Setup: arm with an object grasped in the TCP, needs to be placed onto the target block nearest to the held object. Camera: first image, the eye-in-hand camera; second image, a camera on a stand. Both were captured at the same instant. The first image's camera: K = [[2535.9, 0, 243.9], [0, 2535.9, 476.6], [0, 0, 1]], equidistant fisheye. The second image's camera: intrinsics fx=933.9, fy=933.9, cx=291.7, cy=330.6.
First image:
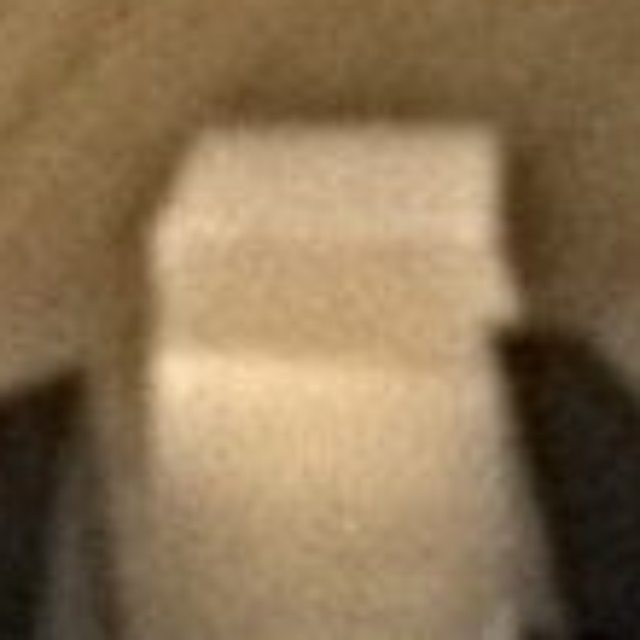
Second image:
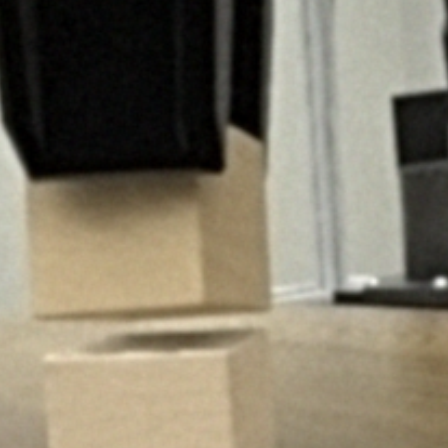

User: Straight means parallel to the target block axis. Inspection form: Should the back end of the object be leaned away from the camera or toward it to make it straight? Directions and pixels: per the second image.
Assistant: The back end should be leaned 7.4° toward the camera.
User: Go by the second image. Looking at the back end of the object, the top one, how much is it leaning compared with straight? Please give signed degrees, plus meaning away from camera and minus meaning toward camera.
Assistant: +7.4°
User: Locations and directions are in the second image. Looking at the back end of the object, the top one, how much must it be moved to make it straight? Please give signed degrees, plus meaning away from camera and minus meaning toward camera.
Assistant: -7.4°
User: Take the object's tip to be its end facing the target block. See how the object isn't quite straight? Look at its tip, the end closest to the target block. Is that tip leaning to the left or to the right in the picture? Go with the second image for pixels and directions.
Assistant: Left
